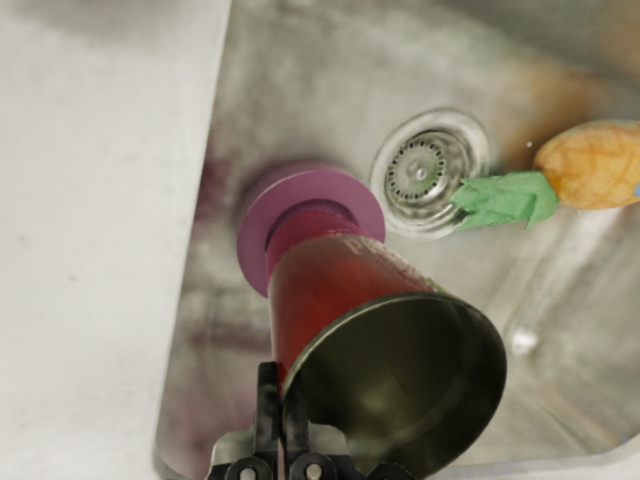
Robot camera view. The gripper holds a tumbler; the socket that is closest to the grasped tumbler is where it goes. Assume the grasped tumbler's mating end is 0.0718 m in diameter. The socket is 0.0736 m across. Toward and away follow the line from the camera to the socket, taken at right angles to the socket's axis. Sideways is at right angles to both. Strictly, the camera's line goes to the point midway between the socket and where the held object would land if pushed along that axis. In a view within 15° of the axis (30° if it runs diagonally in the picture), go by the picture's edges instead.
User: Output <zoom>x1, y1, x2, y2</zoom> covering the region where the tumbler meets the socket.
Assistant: <zoom>120, 50, 480, 410</zoom>
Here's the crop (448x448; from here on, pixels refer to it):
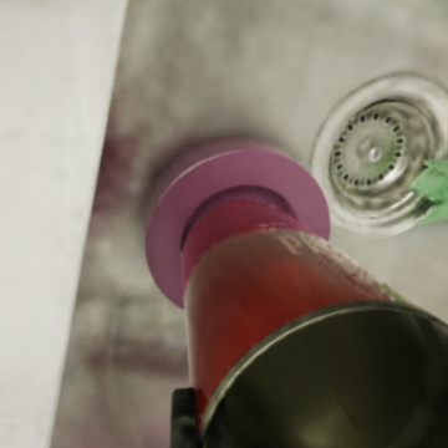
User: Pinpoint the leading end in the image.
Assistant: [242, 257]
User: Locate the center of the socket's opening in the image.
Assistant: [242, 242]
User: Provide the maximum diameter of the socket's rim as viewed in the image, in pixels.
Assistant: 123 px
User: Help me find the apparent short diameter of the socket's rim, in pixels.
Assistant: 105 px
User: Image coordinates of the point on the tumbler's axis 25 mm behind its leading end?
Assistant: [252, 275]
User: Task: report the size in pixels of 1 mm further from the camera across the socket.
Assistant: 1.4
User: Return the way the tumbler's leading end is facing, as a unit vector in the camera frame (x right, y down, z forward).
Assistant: [-0.23, -0.33, 0.91]
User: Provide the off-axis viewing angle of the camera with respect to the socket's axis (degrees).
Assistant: 31°
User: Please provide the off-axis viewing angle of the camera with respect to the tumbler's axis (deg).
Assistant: 26°
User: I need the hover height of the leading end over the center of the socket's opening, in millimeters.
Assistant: 17.0 mm
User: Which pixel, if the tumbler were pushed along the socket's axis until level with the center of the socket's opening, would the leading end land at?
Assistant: [235, 243]
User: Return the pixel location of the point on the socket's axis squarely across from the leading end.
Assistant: [249, 256]
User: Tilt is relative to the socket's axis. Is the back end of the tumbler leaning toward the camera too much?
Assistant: Yes
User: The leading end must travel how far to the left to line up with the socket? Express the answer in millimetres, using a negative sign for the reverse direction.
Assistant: -3.9
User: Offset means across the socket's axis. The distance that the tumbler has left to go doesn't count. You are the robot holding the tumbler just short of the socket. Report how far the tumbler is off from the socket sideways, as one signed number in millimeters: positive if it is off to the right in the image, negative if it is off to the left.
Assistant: -3.9 mm
